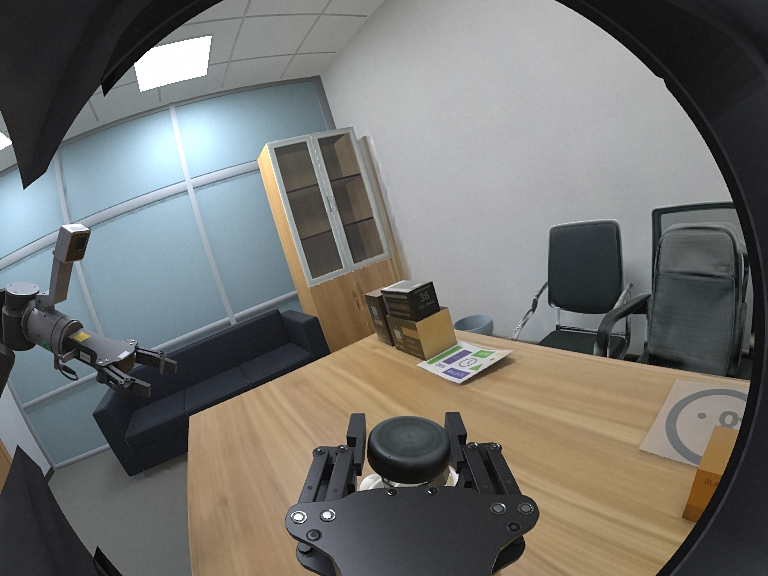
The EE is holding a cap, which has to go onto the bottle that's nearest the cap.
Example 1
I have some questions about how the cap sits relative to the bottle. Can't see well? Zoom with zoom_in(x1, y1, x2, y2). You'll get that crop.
zoom_in(340, 390, 470, 520)
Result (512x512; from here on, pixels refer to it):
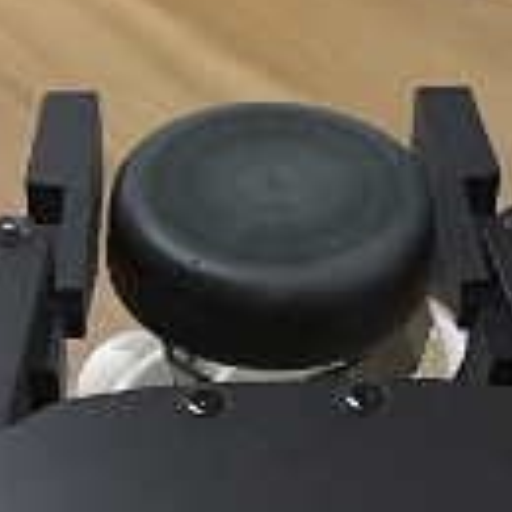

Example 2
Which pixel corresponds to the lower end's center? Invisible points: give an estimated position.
[269, 259]

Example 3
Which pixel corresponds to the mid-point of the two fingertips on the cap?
[258, 147]

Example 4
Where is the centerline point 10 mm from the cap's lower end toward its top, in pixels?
[275, 200]

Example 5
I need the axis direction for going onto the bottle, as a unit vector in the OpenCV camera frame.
[0.29, 0.94, 0.20]

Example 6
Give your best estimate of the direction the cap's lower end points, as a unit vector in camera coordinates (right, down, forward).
[-0.03, 0.97, 0.25]

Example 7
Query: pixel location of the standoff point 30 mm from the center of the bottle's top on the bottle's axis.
[225, 122]

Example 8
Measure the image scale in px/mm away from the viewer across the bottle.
4.7

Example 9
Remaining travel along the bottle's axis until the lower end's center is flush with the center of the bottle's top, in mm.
8.7 mm

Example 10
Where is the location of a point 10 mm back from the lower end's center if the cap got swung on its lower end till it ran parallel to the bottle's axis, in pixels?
[249, 201]

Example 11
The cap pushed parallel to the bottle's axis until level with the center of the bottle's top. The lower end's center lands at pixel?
[287, 307]

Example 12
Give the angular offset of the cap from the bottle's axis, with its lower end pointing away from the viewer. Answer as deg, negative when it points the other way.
6

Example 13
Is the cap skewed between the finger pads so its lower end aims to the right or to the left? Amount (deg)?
1 degree left

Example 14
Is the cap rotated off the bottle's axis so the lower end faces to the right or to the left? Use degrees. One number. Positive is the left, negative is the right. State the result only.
18

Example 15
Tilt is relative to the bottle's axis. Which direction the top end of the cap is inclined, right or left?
It is inclined to the right.

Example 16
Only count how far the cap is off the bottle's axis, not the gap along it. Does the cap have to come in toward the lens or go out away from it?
out

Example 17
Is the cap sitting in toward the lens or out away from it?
in
